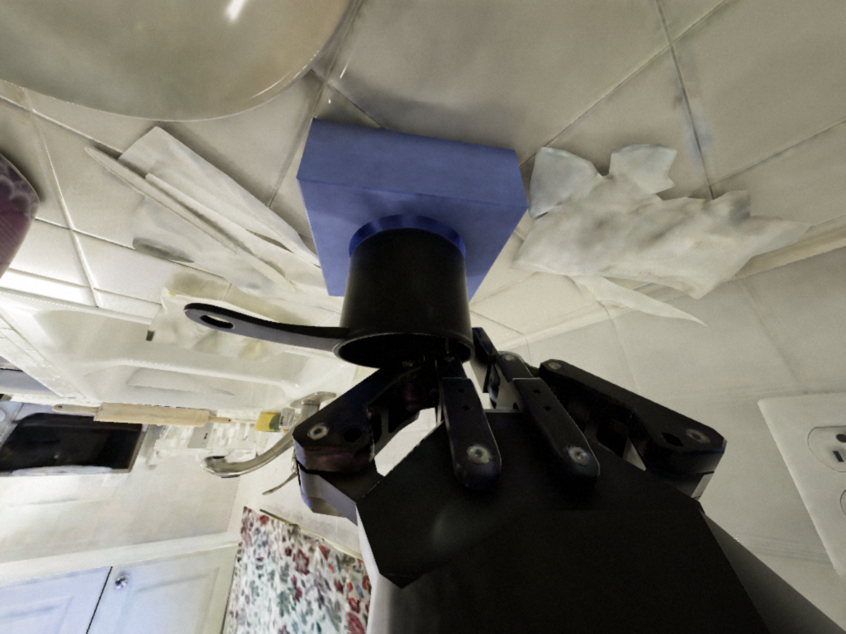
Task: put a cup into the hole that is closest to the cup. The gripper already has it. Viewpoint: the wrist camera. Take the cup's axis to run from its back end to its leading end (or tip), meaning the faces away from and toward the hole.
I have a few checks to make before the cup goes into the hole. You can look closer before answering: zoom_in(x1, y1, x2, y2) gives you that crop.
zoom_in(260, 150, 500, 390)
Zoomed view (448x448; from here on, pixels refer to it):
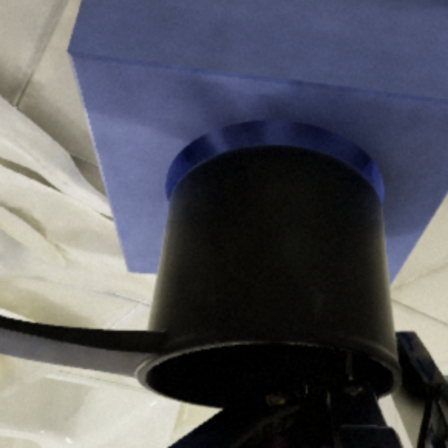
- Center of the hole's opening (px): (276, 202)
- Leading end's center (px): (276, 208)
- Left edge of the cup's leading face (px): (175, 206)
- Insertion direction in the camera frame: [-0.01, -0.90, 0.44]
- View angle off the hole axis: 52 deg
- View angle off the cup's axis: 55 deg
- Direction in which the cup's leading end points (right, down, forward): [-0.02, -0.92, 0.40]
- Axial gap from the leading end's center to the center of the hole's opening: 3.2 mm
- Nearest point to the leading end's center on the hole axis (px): (275, 210)
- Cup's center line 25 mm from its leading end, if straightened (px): (274, 272)
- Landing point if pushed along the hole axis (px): (276, 201)
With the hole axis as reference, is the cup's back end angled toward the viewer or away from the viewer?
Away
